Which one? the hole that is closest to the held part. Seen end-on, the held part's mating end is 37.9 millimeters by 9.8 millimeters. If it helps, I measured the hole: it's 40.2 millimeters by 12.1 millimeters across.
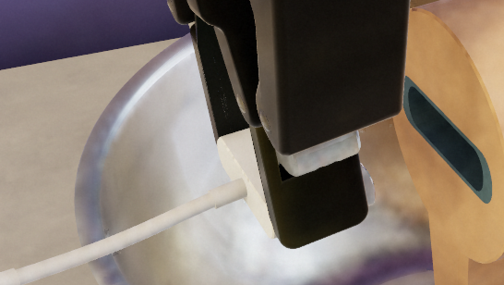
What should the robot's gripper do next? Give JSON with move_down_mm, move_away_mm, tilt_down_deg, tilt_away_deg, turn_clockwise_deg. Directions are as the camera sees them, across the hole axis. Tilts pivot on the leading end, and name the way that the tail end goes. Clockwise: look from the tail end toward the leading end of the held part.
{"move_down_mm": 3.6, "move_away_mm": 3.4, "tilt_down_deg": 1, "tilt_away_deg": 0, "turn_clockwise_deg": -1}

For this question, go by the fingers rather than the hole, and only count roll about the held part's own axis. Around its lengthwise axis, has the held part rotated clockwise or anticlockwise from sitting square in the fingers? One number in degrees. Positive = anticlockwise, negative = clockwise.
-0.8
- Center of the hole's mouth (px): (444, 137)
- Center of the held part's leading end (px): (345, 153)
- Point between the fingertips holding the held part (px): (293, 185)
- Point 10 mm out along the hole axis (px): (409, 148)
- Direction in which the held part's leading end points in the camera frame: [0.91, -0.25, 0.33]
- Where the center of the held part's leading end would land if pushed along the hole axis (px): (444, 122)
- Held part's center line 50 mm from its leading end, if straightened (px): (152, 214)
